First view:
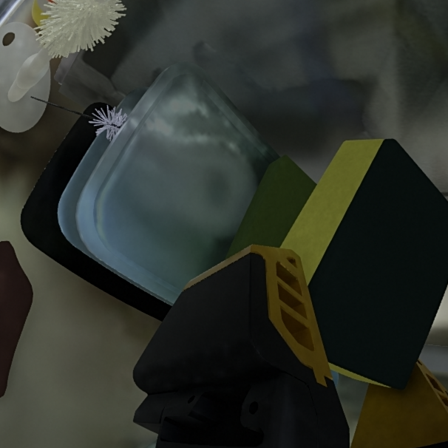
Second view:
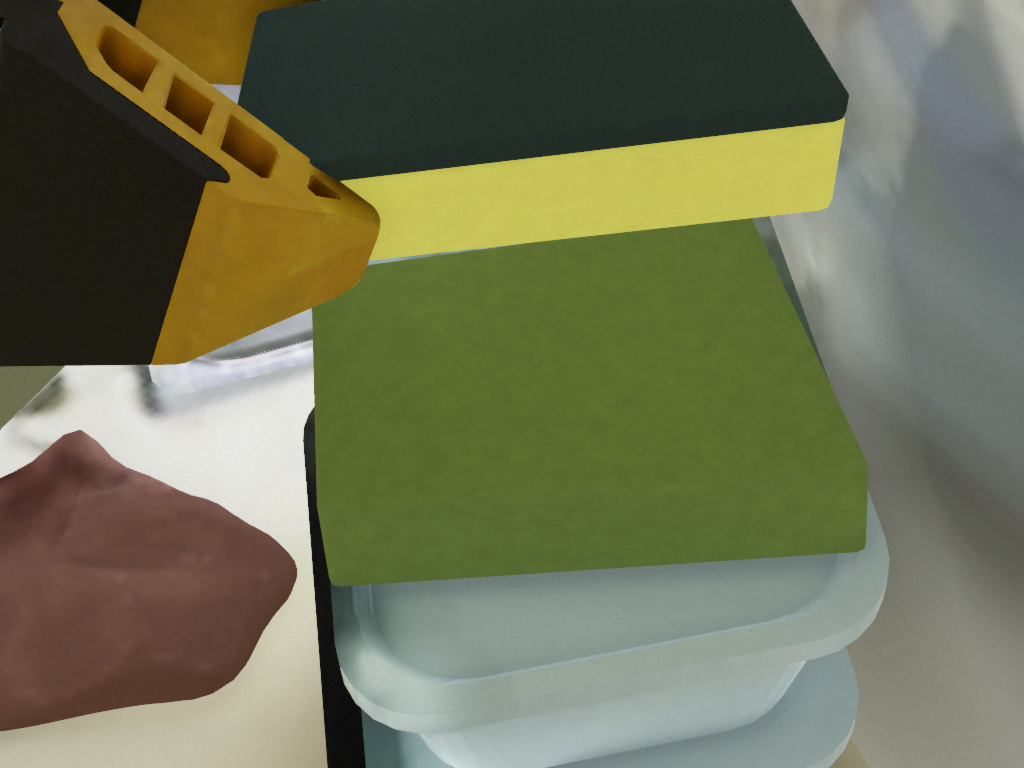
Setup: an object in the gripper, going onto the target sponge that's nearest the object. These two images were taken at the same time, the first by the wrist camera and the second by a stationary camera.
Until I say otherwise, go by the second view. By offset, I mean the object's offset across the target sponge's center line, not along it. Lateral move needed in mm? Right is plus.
6 mm

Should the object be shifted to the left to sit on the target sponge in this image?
No

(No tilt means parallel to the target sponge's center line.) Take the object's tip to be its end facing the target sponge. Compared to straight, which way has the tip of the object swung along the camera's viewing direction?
Toward the camera

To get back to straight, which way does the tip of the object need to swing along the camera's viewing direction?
Away from the camera

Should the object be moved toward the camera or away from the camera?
toward the camera

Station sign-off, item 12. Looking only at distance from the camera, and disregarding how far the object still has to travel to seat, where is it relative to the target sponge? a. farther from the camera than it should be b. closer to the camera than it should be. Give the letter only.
a

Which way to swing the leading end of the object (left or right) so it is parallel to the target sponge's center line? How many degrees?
6.6° left

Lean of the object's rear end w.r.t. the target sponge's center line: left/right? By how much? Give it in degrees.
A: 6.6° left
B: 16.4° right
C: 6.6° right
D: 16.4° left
A
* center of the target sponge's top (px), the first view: (295, 258)
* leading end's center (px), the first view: (355, 263)
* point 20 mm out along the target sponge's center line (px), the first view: (322, 260)
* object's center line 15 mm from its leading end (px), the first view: (378, 265)
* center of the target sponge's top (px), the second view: (564, 362)
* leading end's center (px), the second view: (524, 153)
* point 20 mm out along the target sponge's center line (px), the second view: (561, 293)
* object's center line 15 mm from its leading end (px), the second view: (510, 81)
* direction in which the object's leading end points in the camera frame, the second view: [0.17, 0.81, 0.57]
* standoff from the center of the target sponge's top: 49 mm
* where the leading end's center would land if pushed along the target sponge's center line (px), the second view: (535, 332)
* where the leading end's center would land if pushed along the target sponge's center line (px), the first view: (282, 258)

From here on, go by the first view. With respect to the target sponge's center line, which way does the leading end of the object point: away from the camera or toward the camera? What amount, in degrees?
14.0° away

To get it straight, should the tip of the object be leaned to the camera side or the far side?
Lean it 14.0° to the camera side.

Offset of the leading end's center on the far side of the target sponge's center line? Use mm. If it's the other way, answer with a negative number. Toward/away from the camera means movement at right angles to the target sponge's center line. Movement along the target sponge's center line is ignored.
-11

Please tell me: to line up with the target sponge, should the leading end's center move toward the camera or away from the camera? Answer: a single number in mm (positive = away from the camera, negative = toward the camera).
11
